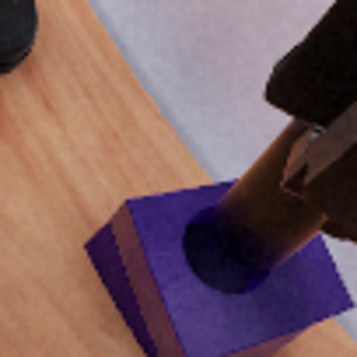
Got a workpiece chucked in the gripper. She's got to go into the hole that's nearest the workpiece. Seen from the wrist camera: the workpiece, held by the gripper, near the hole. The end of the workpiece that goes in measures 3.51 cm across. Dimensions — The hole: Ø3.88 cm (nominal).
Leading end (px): [250, 231]
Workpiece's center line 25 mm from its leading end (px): [277, 207]
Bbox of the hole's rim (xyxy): [182, 205, 273, 294]
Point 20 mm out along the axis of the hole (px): [246, 237]
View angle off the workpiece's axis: 34.1°
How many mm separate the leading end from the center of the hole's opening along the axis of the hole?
Hard to tell from this far: about 0 to 21 mm. A closer look would help.
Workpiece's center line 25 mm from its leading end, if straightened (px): [275, 215]
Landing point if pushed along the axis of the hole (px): [243, 236]
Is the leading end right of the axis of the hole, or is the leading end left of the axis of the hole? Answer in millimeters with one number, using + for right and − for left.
5
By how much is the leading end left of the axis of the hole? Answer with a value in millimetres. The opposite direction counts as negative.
-5
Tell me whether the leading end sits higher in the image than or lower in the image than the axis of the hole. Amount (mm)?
Higher, 8 mm
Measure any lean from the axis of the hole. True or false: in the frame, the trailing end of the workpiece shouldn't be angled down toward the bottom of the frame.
False
